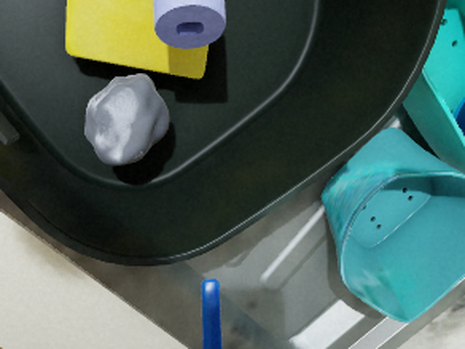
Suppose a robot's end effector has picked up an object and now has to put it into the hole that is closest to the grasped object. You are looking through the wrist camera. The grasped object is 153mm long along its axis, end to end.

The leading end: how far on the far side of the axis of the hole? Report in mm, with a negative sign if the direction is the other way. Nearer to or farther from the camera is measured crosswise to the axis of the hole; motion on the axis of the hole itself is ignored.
+3.6

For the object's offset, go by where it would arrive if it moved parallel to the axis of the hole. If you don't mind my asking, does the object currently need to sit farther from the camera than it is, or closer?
closer

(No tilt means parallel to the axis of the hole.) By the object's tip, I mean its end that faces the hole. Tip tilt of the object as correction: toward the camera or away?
As correction, the tip should be tilted 5° away from the camera.

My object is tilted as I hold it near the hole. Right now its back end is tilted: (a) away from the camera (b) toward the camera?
a

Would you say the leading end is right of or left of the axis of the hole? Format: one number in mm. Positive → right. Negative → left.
+4.2
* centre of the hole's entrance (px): (190, 28)
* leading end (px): (210, 279)
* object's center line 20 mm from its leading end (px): (211, 319)
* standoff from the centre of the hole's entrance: 119.7 mm
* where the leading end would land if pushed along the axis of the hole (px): (199, 32)
